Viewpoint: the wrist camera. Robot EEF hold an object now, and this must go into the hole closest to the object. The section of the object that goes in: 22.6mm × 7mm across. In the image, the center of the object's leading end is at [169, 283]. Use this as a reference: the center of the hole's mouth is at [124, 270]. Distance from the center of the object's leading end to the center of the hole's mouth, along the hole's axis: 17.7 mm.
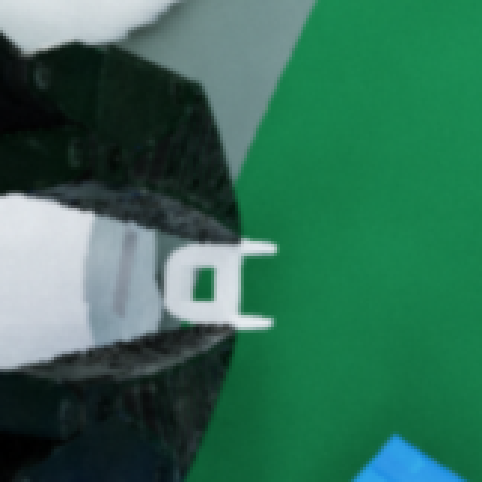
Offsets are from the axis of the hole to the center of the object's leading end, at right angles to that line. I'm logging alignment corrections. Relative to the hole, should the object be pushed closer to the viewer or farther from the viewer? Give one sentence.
It should be pushed farther from the viewer.
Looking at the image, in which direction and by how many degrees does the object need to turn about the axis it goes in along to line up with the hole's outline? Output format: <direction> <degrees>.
clockwise 18
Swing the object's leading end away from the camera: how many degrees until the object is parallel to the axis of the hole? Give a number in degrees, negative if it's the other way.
-16
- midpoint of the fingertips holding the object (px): [216, 284]
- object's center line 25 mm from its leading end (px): [251, 285]
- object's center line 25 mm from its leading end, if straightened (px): [260, 286]
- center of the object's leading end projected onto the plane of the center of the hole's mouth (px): [109, 281]
